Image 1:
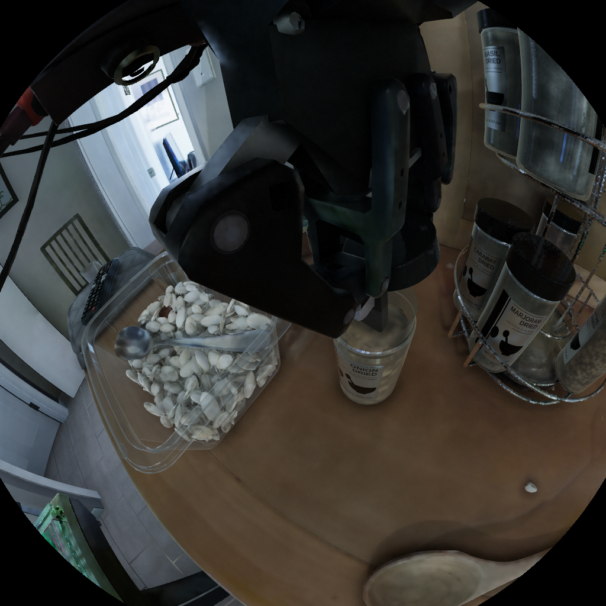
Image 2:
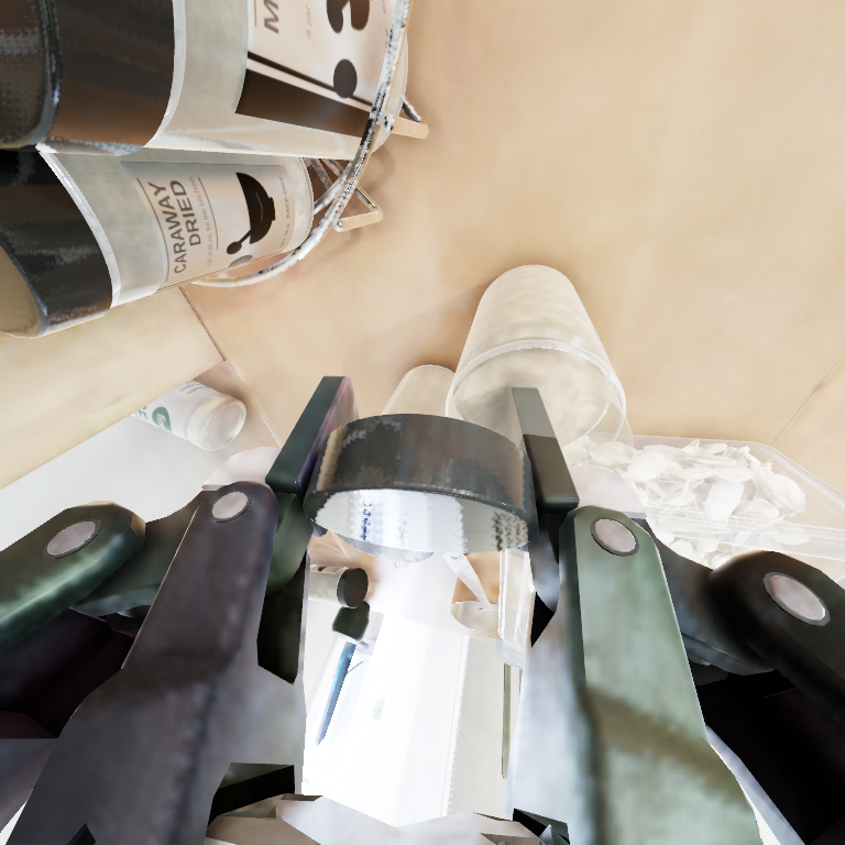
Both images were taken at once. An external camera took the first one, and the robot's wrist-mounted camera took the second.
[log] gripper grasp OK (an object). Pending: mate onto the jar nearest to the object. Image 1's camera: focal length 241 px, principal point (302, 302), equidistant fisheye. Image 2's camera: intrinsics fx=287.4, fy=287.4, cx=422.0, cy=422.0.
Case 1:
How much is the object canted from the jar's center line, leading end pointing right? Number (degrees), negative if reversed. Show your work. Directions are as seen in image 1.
Leading end at (394, 257)
10 mm back along its center line: (389, 240)
If it were straight, that would be at (395, 240)
The difference has a component of 6.9 px left
At about 2.19 px/mm, that's 6.9 / 2.19 = 3.2 mm
Its tail end leans asin(3.2 / 10) = 19° that way, so its leading end points right
Final answer: 19
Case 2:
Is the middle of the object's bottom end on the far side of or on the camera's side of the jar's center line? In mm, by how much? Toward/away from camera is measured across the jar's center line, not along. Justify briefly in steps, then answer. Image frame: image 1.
Image 1: leading end at (394, 257), jar at (374, 299)
Image 2: leading end at (424, 472), jar at (527, 455)
Let g be the gap along the axis, d the offset away from image 1's camera, and s the offset to the right in image 1
s ≈ 7.6 mm
In image 1 it looks 20.5 mm out along the axis: 0.67 g + 0.74 d - 0.04 s = 20.5
In image 2 it looks -21.4 mm across the axis (right is positive): -0.97 d - 0.24 s = -21.4
Solving: g = 8.8 mm, d = 20.2 mm
Final answer: 20.2 mm to the far side
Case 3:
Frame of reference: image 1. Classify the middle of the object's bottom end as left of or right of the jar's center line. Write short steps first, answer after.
Leading end at (394, 257), jar at (374, 299)
Gap along the axis ≈ 8.8 mm
Pushed straight on, it lands at (393, 271)
Its miss has a component of 15.9 px right
Scale that way ≈ 2.09 px/mm
Offset = 15.9 / 2.09 = 7.6 mm
Final answer: Right
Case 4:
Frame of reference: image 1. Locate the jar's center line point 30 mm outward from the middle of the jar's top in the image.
(376, 243)
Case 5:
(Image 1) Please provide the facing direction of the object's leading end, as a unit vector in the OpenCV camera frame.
[0.47, 0.64, 0.60]
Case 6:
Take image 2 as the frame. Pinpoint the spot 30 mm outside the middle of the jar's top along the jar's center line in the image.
(528, 601)
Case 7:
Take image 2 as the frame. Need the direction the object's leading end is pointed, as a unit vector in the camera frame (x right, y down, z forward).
[0.10, -0.83, 0.56]
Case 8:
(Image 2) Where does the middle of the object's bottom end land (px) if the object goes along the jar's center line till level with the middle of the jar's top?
(433, 444)
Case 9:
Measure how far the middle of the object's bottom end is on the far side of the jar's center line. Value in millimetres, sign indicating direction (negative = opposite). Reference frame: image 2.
2.3
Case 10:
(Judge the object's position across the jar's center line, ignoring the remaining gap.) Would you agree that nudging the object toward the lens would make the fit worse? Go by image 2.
No
